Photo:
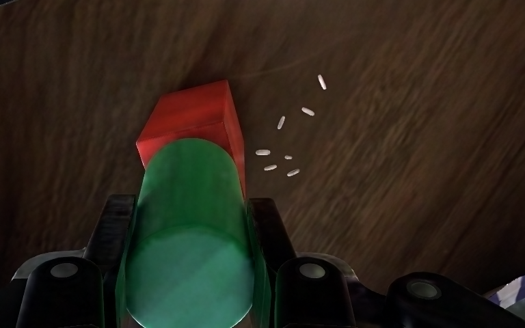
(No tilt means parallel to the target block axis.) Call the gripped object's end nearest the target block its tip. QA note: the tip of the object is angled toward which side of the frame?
Left
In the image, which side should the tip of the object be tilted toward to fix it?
Right
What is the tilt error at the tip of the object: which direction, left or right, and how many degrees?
Left, 4°
